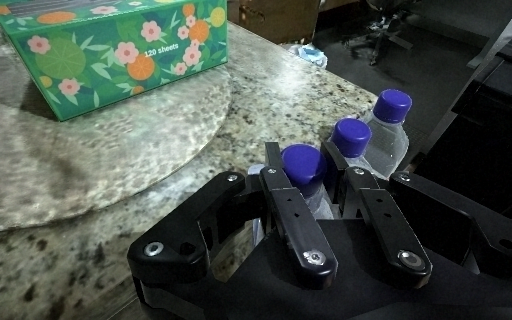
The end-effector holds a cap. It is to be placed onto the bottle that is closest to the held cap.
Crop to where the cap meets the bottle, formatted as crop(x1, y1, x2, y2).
crop(240, 140, 350, 250)
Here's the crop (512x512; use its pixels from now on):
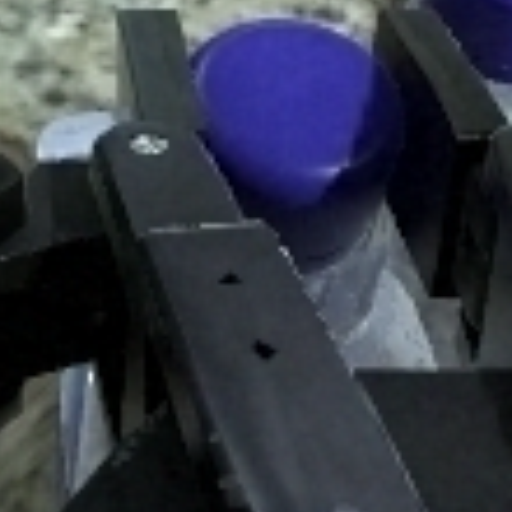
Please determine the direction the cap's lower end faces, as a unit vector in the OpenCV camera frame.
[-0.05, 0.64, 0.77]
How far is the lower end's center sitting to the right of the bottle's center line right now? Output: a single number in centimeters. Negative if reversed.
-0.67
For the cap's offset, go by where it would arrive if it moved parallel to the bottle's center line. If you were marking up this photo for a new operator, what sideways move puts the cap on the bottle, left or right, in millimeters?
Right, 6.7 mm
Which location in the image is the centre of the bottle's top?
x=313, y=204
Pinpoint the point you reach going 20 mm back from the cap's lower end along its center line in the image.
x=294, y=93
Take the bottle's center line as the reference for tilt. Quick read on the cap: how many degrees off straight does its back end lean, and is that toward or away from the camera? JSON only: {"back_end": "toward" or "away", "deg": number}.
{"back_end": "toward", "deg": 3.4}
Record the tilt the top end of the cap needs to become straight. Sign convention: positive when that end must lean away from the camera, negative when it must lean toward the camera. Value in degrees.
3.4°
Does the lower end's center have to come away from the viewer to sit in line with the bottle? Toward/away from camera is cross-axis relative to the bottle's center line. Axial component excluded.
Yes
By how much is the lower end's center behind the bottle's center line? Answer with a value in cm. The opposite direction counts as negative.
-0.32
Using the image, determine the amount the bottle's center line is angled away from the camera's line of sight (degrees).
40.5°
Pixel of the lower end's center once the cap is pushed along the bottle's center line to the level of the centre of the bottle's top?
x=262, y=207
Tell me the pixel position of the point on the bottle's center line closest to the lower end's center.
x=320, y=184
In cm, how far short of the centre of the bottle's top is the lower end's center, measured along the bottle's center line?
0.45 cm
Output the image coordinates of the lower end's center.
x=267, y=186
